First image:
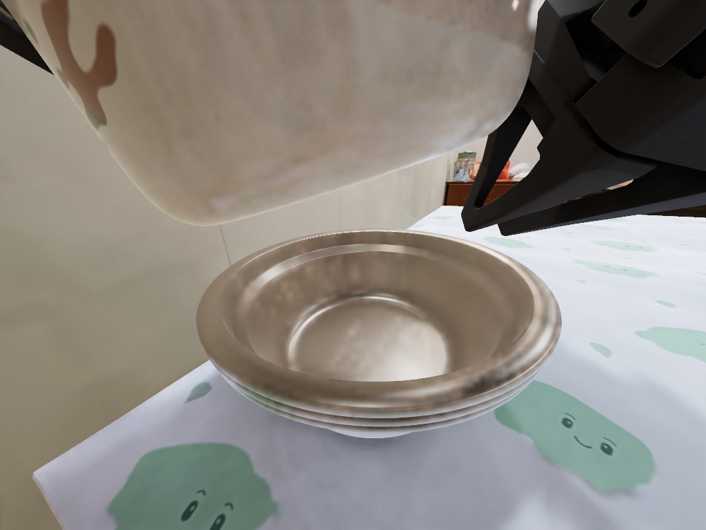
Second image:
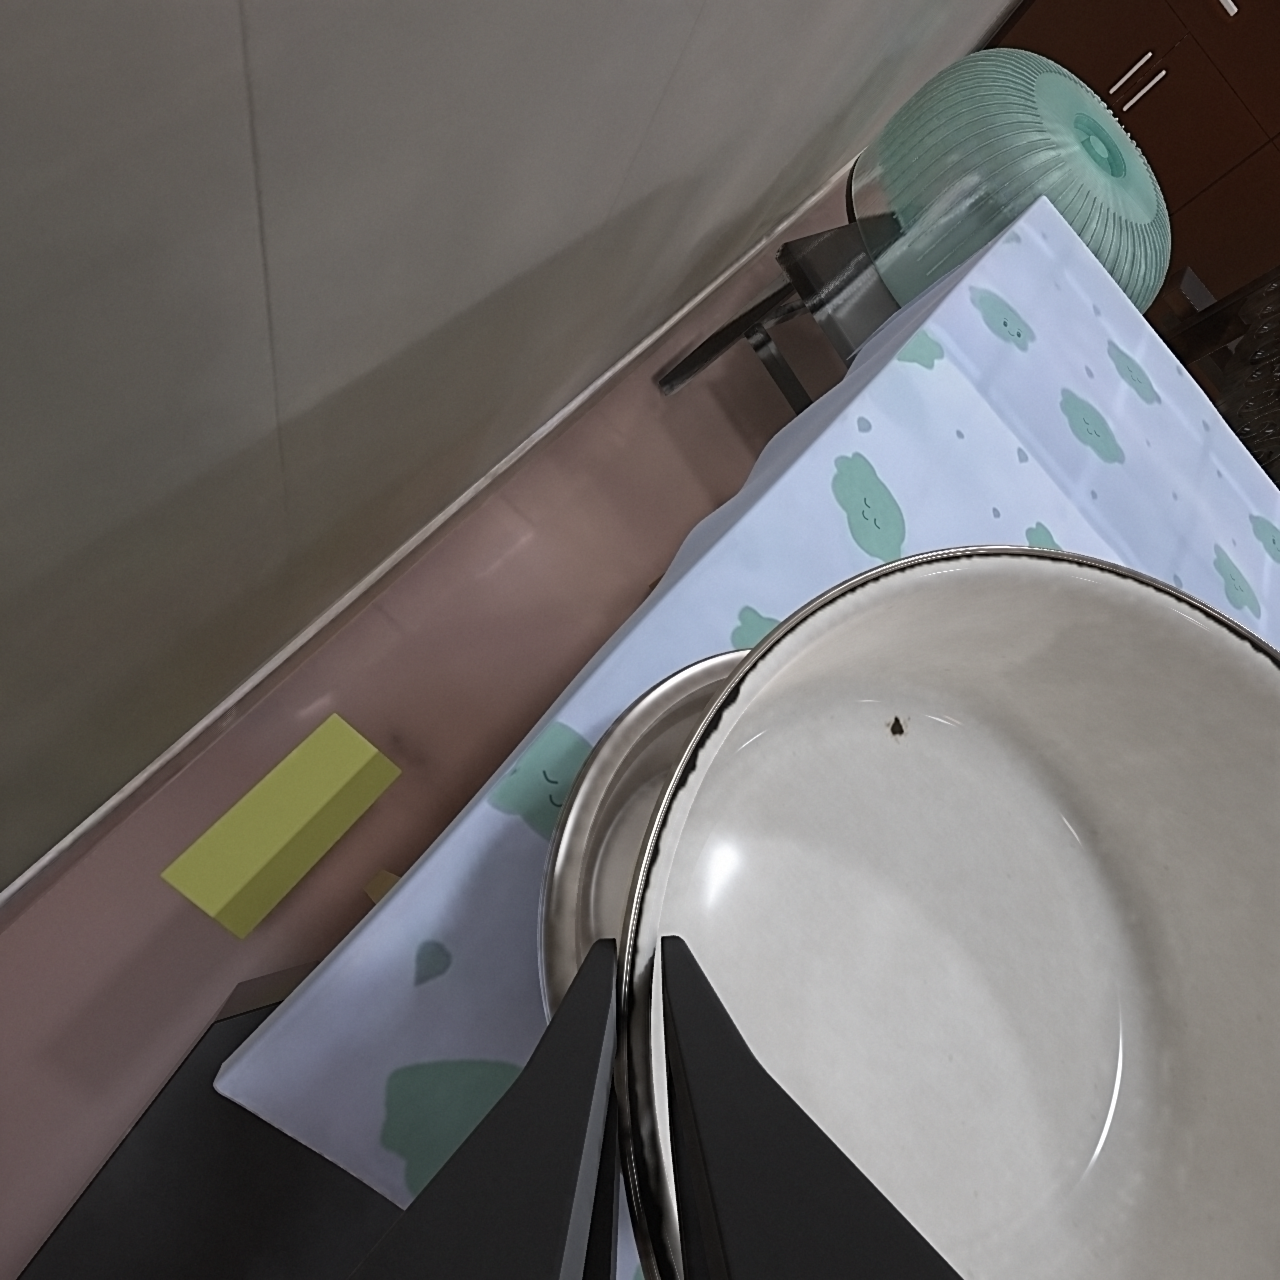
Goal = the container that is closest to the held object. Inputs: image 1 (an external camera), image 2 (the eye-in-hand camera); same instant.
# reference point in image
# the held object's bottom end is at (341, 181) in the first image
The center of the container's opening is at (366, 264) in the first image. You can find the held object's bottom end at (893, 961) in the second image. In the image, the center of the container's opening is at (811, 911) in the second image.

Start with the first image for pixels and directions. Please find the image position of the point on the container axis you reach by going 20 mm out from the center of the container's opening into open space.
(366, 232)
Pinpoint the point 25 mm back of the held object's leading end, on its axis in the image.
(324, 125)
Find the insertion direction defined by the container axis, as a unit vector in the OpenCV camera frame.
[0.04, 0.92, 0.40]
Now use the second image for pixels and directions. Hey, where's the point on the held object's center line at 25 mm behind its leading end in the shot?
(955, 975)
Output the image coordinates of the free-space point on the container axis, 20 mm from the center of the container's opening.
(853, 917)
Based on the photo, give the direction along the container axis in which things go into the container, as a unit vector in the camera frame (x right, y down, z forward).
[-0.41, 0.27, 0.87]
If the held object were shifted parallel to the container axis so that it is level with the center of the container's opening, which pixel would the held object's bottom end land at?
(777, 937)
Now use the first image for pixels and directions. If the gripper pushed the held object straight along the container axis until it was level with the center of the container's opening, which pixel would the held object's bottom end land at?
(346, 270)
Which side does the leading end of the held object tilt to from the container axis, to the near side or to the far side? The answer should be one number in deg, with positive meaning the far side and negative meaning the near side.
0
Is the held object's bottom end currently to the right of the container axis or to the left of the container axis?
Left
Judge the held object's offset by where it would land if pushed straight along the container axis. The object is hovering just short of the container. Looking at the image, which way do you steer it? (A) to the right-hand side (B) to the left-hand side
A
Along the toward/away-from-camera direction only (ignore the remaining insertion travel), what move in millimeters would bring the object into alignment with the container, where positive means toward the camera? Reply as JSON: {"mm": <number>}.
{"mm": -9.0}
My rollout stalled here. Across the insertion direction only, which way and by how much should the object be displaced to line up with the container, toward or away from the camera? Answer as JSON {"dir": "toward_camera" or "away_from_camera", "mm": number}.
{"dir": "away_from_camera", "mm": 9.0}
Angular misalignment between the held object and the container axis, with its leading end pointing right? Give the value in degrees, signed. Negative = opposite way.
14
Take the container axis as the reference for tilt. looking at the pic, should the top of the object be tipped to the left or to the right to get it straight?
right
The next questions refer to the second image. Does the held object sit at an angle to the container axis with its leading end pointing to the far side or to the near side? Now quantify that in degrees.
Far side, 14°
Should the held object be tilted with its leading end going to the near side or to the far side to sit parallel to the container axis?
Near side
